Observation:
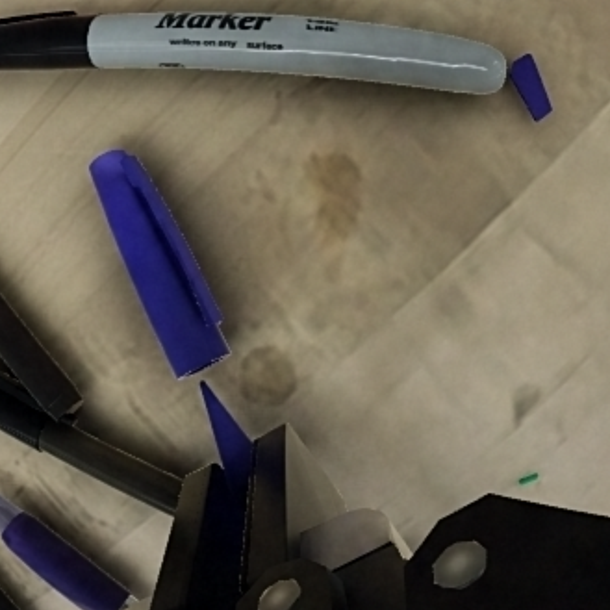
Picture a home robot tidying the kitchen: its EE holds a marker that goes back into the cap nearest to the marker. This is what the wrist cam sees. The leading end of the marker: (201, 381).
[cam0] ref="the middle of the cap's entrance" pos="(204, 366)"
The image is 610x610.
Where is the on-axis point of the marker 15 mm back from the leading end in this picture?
(237, 451)
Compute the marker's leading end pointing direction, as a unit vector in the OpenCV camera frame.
[-0.46, -0.82, 0.35]
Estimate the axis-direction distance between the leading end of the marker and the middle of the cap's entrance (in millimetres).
2 mm
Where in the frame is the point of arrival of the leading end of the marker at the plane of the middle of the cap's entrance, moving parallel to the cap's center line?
(196, 370)
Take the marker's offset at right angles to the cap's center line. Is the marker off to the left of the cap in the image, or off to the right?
It's off to the left.
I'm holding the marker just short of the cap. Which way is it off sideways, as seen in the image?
Left.
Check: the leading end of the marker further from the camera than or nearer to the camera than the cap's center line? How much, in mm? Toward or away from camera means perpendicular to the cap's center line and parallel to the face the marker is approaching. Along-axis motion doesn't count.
Hard to tell from this view: somewhere between 10 mm nearer and 12 mm further. A closer look or another angle would help.
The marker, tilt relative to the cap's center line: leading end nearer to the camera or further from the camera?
Further
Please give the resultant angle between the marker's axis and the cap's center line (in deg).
11.8°
